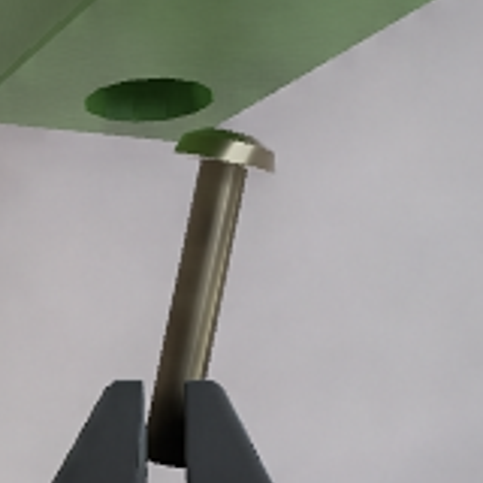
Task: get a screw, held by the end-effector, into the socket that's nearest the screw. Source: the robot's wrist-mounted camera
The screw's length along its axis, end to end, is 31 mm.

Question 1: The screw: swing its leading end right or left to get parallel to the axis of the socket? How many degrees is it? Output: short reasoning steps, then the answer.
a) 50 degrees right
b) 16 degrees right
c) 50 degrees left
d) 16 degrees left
Leading end at (230,133)
30 mm back along its center line: (166,449)
If it were straight, that would be at (260,461)
The difference has a component of 92.3 px left
At about 11.1 px/mm, that's 92.3 / 11.1 = 8.3 mm
Its tail end leans asin(8.3 / 30) = 16° that way, so its leading end points right
Final answer: d
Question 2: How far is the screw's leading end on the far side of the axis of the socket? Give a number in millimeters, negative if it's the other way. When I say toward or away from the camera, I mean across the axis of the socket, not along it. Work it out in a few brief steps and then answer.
Leading end at (230,133), socket at (149,101)
Gap along the axis ≈ 4.8 mm
Pushed straight in, it lands at (226,86)
Its miss has a component of 8.6 px toward the camera
Scale that way ≈ 3.34 px/mm
Offset = 8.6 / 3.34 = 2.6 mm
Final answer: -2.6
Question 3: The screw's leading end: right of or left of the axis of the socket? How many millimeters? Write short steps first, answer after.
Leading end at (230,133), socket at (149,101)
Gap along the axis ≈ 4.8 mm
Pushed straight in, it lands at (226,86)
Its miss has a component of 77.8 px right
Scale that way ≈ 10.01 px/mm
Offset = 77.8 / 10.01 = 7.8 mm
Final answer: Right, 7.8 mm
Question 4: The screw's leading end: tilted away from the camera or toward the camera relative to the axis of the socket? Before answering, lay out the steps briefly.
If it were straight, the screw would be seen about 73° from end-on
It's seen about 85° from end-on
Its tail end leans 85 - 73 = 12° away from the camera, so its leading end points toward the camera
Final answer: Toward
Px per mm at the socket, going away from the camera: 3.3
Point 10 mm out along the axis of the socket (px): (155,197)
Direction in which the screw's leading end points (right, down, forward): [0.21, -0.96, 0.17]
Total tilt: 20 degrees
